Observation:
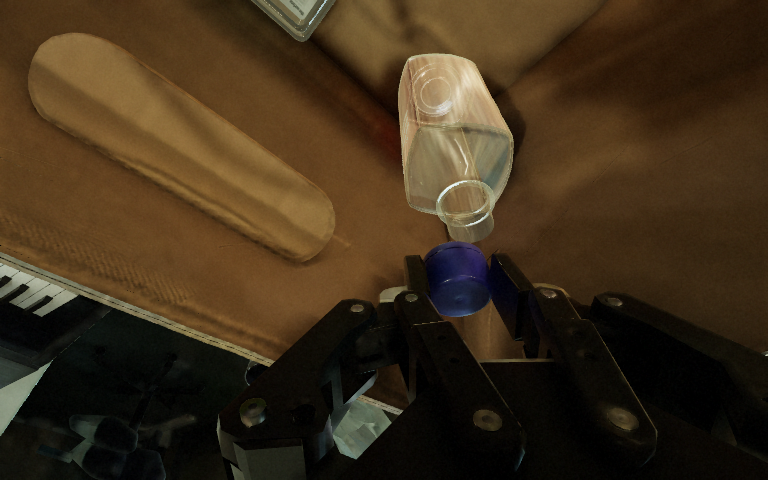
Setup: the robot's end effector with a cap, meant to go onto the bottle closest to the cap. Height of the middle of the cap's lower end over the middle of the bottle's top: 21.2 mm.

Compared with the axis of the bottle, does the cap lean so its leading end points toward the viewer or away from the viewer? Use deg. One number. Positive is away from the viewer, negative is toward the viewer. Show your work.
Leading end at (452, 262)
20 mm back along its center line: (459, 296)
If it were straight, that would be at (459, 296)
The difference has a component of 0.3 px toward the viewer
At about 1.39 px/mm, that's 0.3 / 1.39 = 0.2 mm
Its back end leans asin(0.2 / 20) = 1° that way, so its leading end points away from the viewer
Answer: 1
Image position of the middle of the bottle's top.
(471, 227)
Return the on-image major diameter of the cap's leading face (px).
64 px
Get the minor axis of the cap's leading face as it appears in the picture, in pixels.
42 px
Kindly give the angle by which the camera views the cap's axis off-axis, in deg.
48°
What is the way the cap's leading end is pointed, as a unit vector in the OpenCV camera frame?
[-0.01, -0.69, 0.73]
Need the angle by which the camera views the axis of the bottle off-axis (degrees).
44°
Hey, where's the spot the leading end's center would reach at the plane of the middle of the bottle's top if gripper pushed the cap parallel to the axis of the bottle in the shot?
(447, 232)
